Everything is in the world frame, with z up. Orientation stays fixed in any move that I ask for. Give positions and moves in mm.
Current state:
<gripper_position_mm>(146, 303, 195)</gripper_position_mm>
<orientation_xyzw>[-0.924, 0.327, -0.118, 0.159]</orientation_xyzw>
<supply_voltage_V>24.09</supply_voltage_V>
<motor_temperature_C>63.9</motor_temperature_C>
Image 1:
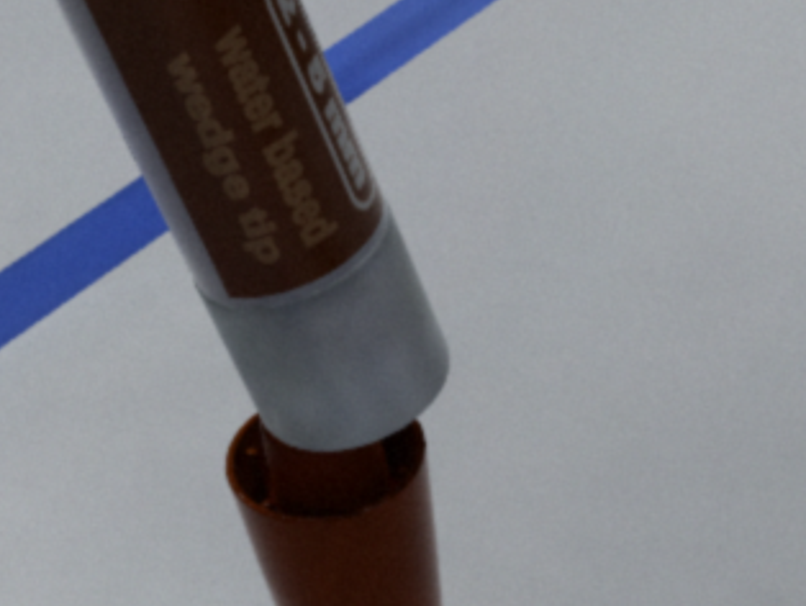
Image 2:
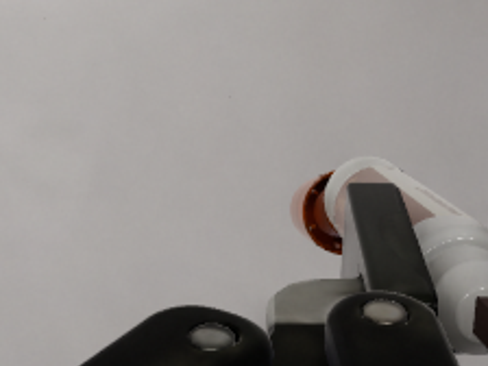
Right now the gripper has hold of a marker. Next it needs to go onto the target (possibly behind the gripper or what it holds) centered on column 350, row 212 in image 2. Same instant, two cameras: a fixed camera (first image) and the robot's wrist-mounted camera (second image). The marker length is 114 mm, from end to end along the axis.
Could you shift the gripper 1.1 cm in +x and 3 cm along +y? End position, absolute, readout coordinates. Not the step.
(157, 333, 195)
